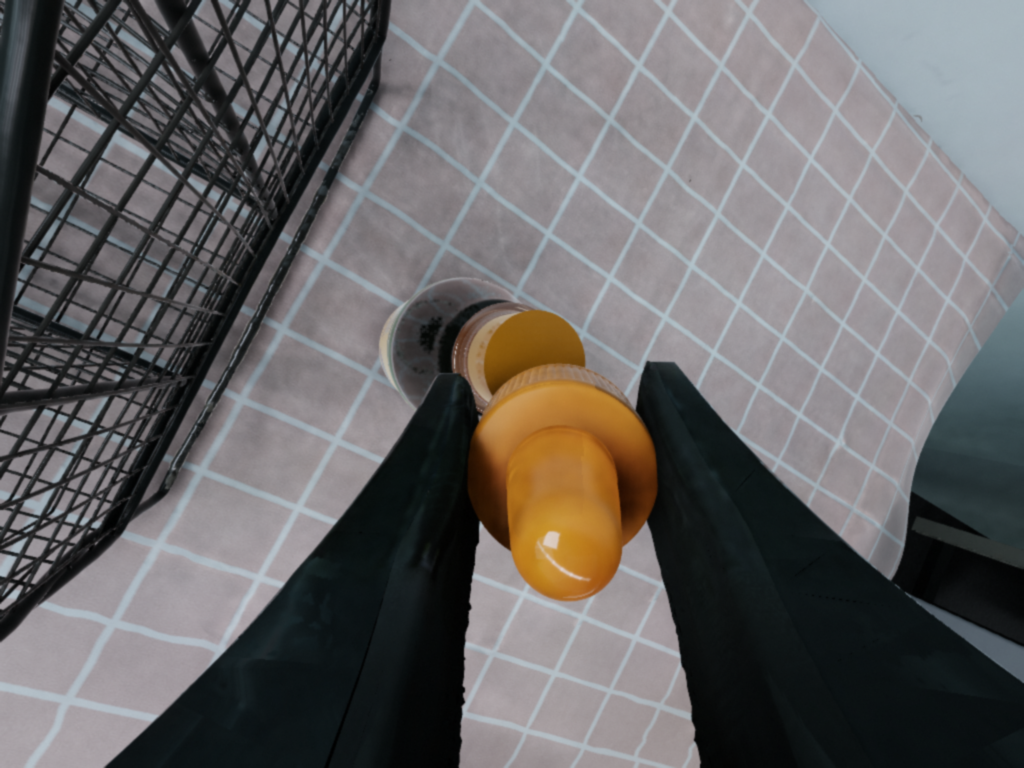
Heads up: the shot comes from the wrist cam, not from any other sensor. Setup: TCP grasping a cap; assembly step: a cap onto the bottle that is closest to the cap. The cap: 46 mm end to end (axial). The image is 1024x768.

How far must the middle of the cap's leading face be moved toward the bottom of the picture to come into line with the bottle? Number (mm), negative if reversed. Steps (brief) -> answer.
Leading end at (558,444), bottle at (536,365)
Gap along the axis ≈ 18.6 mm
Pushed straight on, it lands at (524,427)
Its miss has a component of 62.2 px toward the bottom of the picture
Scale that way ≈ 4.3 px/mm
Offset = 62.2 / 4.3 = 14.5 mm
So: -14.5
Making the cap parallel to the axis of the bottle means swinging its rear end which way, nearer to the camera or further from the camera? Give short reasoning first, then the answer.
Leading end at (558,444)
30 mm back along its center line: (561,503)
If it were straight, that would be at (653,494)
The difference has a component of 72.6 px nearer to the camera
At about 6.46 px/mm, that's 72.6 / 6.46 = 11.2 mm
Its rear end leans asin(11.2 / 30) = 22° that way, so its leading end points further from the camera
So: Further
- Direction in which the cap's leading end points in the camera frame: [0.09, -0.12, 0.99]
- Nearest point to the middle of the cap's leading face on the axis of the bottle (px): (572,371)
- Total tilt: 24°
